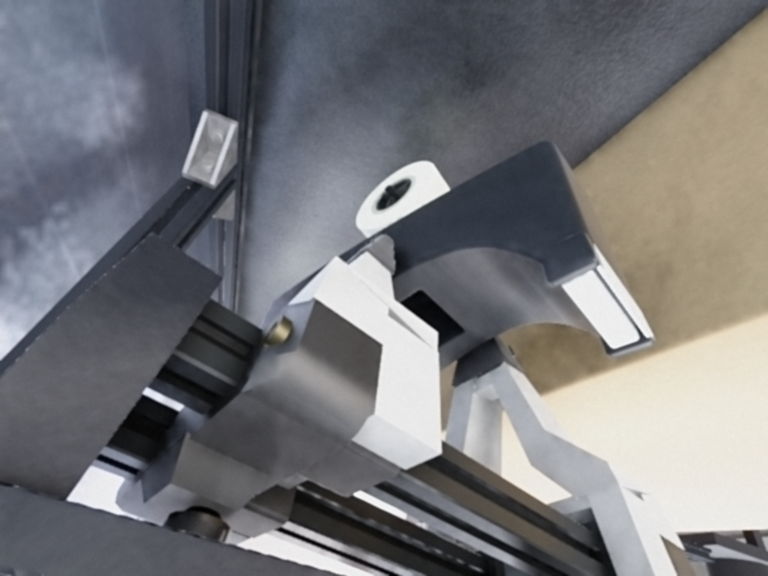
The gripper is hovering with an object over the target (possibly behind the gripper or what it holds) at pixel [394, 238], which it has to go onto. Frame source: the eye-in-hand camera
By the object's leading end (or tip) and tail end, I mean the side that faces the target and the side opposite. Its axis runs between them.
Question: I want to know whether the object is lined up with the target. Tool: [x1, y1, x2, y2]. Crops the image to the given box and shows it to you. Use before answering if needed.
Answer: [190, 0, 660, 470]
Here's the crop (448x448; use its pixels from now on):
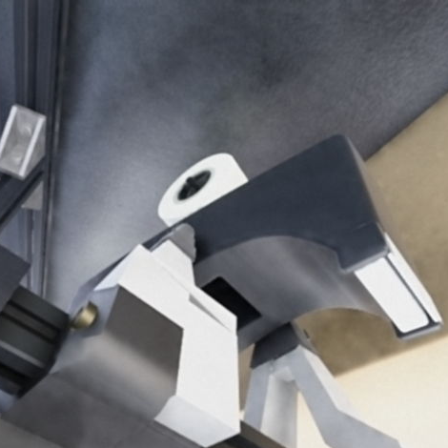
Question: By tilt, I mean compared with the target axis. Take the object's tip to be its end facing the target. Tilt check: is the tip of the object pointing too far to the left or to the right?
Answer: left
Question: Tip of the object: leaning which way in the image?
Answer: Left
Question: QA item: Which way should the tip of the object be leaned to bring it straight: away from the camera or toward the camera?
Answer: The tip should be leaned 7.0° toward the camera.
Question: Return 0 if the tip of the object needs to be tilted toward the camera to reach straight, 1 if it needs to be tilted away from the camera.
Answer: 0
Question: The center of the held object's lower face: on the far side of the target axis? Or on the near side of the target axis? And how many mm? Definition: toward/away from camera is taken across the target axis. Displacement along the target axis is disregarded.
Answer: 2.2 mm to the near side
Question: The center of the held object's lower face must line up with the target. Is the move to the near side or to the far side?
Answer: far side
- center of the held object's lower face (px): [206, 259]
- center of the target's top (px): [195, 227]
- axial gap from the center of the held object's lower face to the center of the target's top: 22.2 mm
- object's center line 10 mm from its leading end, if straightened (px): [202, 275]
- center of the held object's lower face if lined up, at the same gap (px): [186, 257]
